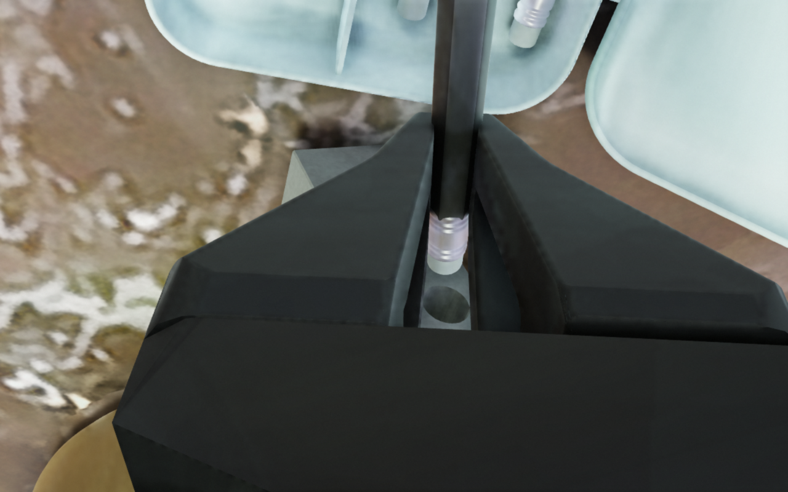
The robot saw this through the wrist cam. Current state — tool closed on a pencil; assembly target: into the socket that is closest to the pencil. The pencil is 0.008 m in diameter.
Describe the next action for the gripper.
Swing the pencil's rear end 10 deg to the right and 15 deg away from the viewer, pivoting on its leading end. Shift the pencil 4 mm to the right and 3 mm away from the viewer. Then guide it straight in.
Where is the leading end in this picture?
[444, 262]
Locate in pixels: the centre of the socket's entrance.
[445, 304]
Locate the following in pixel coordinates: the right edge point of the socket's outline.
[469, 314]
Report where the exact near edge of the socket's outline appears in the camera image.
[438, 320]
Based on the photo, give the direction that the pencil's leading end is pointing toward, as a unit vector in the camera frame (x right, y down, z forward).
[0.00, 0.59, 0.81]
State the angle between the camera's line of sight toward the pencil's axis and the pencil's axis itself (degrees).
35 deg
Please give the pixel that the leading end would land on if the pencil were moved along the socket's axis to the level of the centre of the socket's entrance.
[426, 305]
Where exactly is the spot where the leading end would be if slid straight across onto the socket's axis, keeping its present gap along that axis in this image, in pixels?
[464, 261]
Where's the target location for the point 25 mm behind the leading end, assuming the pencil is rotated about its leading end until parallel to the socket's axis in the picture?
[486, 163]
